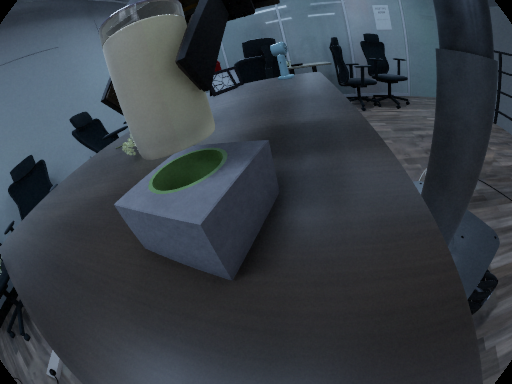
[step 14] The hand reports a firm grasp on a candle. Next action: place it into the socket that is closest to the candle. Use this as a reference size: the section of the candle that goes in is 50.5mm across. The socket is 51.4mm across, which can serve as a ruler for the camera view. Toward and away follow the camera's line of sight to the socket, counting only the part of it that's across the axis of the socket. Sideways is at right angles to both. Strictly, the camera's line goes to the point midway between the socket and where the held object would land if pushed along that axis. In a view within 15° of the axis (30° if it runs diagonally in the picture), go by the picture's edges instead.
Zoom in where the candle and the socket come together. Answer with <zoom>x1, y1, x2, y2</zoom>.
<zoom>30, 0, 340, 310</zoom>
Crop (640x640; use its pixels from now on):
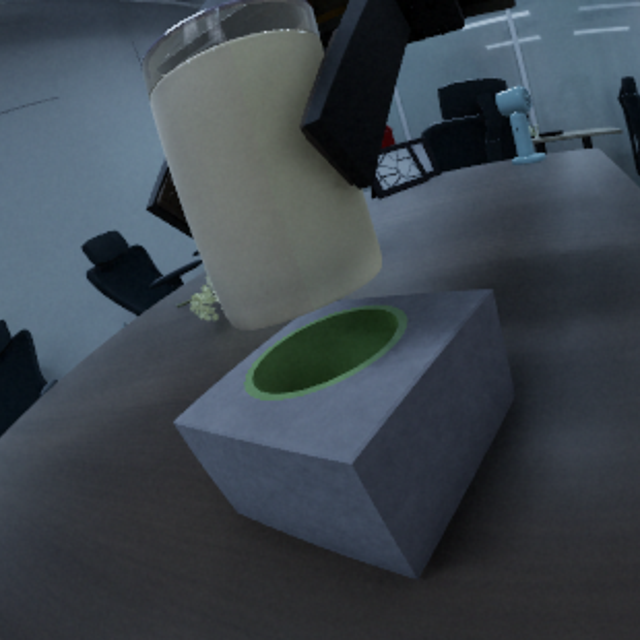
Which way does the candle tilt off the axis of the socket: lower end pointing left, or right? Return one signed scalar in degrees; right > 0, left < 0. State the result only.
-1.0
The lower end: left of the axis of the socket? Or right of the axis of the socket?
Right
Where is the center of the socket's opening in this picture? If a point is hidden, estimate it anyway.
(323, 346)
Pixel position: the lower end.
(306, 292)
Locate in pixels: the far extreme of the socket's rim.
(313, 323)
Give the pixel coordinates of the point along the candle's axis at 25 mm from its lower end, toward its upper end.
(279, 216)
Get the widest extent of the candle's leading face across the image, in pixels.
161
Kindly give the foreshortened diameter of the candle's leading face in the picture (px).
37
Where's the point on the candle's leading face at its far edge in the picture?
(300, 278)
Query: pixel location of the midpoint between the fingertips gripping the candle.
(248, 191)
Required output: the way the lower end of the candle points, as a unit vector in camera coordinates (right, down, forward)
[0.22, 0.81, 0.54]
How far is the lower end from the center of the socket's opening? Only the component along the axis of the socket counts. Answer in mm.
19.0 mm
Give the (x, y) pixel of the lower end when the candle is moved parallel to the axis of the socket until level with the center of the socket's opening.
(328, 345)
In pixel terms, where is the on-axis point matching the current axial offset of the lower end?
(301, 293)
